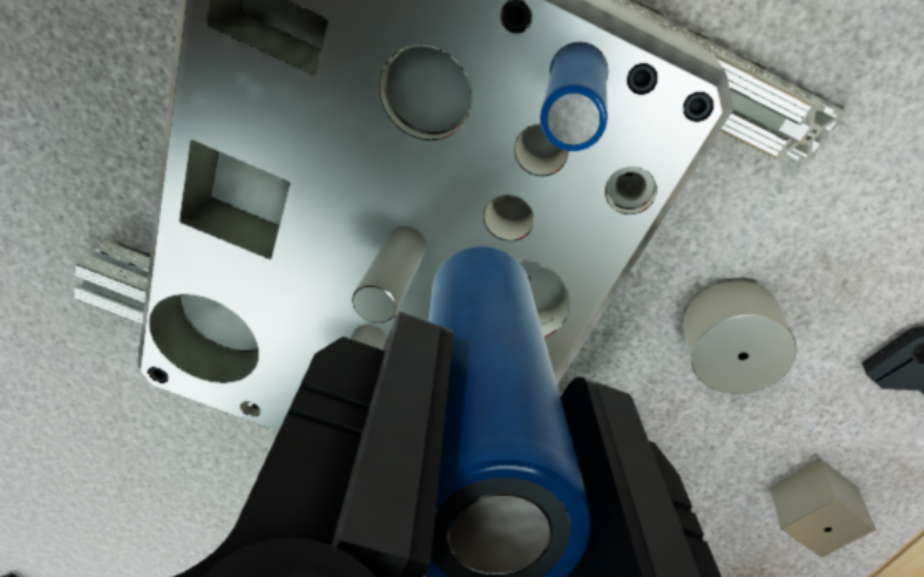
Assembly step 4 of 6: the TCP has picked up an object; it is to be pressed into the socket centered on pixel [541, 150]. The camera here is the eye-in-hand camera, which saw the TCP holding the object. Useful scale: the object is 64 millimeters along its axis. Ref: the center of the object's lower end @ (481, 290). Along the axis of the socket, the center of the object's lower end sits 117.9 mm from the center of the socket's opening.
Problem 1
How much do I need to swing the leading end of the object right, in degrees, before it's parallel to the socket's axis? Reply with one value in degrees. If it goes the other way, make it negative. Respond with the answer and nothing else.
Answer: 8
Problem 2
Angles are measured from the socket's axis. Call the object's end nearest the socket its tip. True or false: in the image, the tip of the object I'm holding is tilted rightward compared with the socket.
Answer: False
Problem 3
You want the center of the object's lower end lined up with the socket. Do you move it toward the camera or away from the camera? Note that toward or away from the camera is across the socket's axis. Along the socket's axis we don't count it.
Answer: away
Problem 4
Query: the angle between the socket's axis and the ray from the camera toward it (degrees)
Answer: 21°
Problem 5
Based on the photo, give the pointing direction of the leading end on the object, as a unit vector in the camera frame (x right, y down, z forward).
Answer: [-0.10, -0.38, 0.92]
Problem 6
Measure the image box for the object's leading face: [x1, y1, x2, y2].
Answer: [432, 244, 529, 333]
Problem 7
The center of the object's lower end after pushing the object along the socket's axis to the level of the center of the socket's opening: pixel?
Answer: (533, 104)
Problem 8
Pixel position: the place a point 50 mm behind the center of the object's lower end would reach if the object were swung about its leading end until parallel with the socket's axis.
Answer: (419, 509)
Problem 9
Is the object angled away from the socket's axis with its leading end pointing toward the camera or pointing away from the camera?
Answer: away
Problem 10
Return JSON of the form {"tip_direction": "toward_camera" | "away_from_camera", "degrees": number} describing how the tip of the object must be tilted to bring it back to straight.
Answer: {"tip_direction": "toward_camera", "degrees": 13}
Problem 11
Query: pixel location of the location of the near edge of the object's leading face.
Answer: (490, 245)
